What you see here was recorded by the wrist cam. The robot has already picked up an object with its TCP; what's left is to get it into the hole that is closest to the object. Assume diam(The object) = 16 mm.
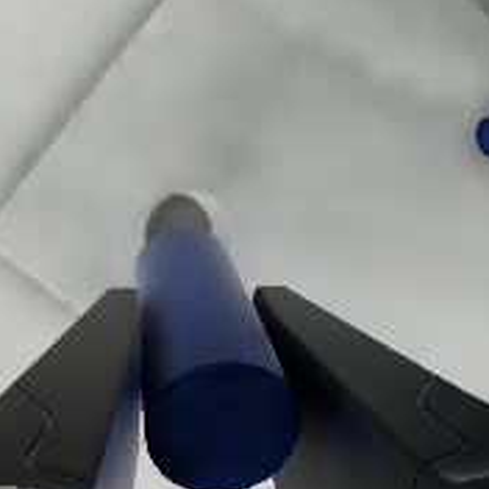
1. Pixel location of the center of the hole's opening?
(189, 235)

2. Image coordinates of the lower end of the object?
(183, 274)

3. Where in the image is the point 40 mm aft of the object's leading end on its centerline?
(213, 393)

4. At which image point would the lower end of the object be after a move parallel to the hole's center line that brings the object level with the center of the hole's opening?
(150, 264)

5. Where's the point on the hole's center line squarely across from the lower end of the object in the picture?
(228, 239)

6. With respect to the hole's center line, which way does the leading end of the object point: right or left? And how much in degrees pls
Right, 9°

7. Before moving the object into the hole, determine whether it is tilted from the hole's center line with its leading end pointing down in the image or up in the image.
Up

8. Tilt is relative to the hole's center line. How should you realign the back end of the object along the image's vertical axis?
Tilt it up

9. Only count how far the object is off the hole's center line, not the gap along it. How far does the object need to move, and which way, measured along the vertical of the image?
5.4 mm toward the top
